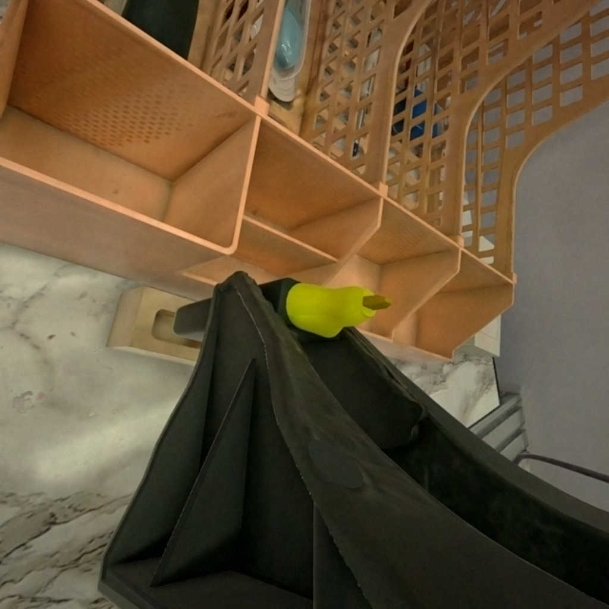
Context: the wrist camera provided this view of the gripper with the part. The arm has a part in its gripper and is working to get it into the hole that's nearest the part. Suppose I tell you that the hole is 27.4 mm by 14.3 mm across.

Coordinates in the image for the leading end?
[199, 327]

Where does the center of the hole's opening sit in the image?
[181, 329]

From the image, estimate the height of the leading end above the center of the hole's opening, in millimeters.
24 mm

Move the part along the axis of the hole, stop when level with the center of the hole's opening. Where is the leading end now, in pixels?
[175, 329]

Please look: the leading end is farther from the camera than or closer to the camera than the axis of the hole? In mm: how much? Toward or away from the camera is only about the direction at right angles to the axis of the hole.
closer, 3 mm

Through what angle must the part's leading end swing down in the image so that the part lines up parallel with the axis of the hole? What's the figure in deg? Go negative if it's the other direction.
-0.8

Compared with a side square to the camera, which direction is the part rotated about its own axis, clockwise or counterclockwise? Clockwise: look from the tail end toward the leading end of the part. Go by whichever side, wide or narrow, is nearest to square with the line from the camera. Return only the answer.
clockwise

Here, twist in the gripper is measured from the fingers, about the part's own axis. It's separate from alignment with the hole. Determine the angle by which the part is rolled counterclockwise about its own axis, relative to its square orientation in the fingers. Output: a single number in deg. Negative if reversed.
-1.2

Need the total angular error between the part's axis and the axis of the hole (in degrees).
0.8°
